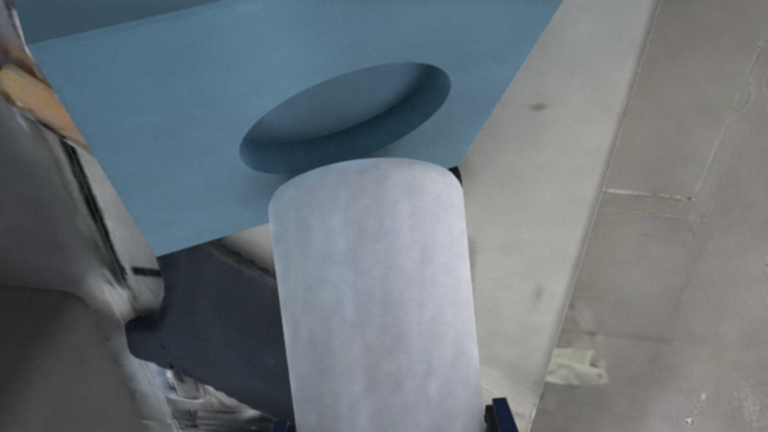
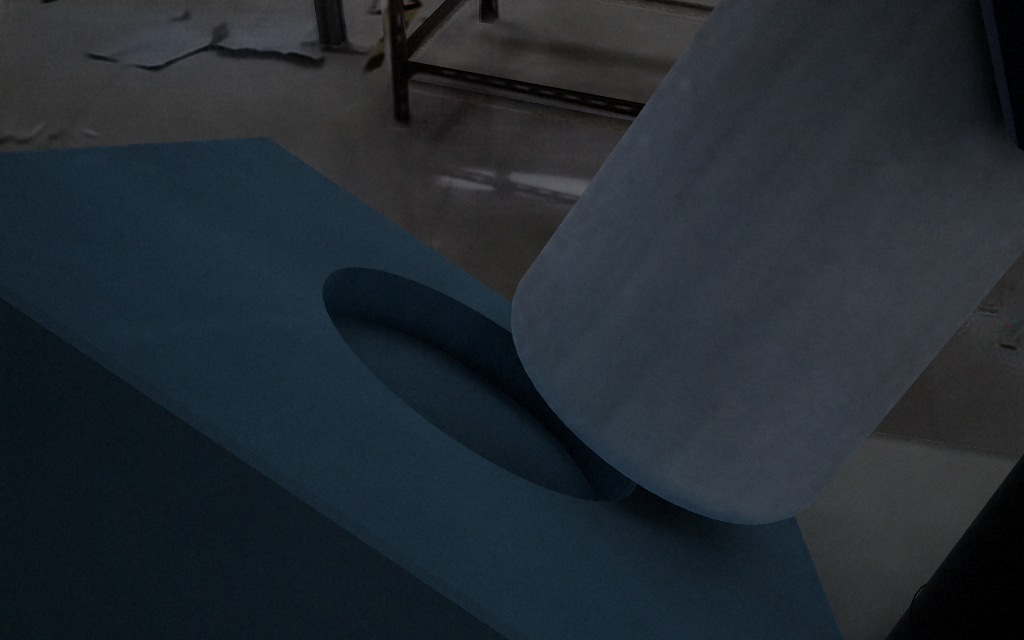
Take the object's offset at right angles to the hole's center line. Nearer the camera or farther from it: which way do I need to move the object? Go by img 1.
Nearer the camera.

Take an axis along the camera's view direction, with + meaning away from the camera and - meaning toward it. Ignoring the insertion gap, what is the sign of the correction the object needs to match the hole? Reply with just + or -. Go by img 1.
-

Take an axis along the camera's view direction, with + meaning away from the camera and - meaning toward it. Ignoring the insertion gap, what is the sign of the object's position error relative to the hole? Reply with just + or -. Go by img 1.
+

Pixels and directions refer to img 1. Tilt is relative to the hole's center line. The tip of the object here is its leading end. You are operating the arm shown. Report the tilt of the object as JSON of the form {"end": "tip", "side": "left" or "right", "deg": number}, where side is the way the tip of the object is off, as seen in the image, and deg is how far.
{"end": "tip", "side": "right", "deg": 13}

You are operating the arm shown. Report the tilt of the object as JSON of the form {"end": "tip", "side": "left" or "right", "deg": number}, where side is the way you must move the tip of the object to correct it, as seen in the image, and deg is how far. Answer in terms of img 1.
{"end": "tip", "side": "left", "deg": 13}

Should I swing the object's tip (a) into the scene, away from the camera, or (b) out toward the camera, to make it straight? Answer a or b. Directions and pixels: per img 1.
b

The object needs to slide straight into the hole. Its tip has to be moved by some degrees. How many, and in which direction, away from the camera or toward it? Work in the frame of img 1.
5 degrees, toward the camera.
